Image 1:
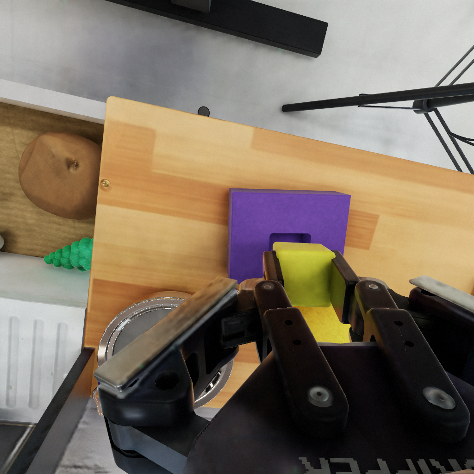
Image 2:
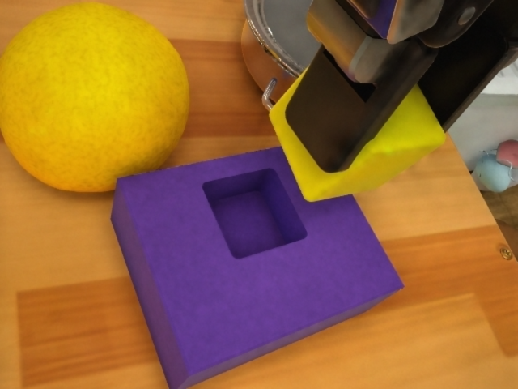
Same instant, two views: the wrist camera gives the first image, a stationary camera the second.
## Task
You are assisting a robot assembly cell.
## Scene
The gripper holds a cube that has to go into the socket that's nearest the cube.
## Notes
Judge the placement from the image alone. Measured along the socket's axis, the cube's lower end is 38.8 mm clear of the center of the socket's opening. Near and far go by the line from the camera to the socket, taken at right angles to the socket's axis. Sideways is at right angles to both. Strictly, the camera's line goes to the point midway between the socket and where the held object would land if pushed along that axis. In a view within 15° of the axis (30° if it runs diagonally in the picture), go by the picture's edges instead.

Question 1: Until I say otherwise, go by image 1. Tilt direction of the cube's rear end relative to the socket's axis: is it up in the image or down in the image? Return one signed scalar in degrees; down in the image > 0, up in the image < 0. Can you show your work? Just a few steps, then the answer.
Leading end at [295, 266]
20 mm back along its center line: [301, 275]
If it were straight, that would be at [306, 279]
The difference has a component of 4.0 px up in the image
At about 1.76 px/mm, that's 4.0 / 1.76 = 2.3 mm
Its rear end leans asin(2.3 / 20) = 7° that way, so its leading end points down in the image
Answer: -7
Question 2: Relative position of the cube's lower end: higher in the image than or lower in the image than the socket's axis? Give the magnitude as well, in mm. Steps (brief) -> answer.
Leading end at [295, 266], socket at [288, 253]
Gap along the axis ≈ 38.8 mm
Pushed straight in, it lands at [280, 248]
Its miss has a component of 5.8 px up in the image
Scale that way ≈ 1.33 px/mm
Offset = 5.8 / 1.33 = 4.4 mm
Answer: higher, 4.4 mm
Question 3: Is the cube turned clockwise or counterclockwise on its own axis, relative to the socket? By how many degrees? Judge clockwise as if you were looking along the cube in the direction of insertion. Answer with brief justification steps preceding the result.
Across its leading end, its midline runs from [271, 265] to [320, 267]
Matched to the socket, that would run from [271, 265] to [320, 267]
So it's rolled about 0°
Answer: 0°
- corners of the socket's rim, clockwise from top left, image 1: [269, 232], [311, 233], [307, 273], [267, 273]
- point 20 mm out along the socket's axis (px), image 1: [296, 262]
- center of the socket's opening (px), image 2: [255, 210]
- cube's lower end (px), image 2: [322, 153]
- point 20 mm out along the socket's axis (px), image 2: [274, 180]
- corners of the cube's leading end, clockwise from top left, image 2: [264, 113], [337, 109], [376, 190], [303, 205]
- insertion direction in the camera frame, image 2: [-0.32, 0.51, 0.80]
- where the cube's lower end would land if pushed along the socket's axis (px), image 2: [275, 216]
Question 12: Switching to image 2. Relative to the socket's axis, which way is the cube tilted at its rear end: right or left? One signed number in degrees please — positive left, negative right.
-10
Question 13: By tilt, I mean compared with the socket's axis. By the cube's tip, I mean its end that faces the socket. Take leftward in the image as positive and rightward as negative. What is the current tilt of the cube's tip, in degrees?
10°
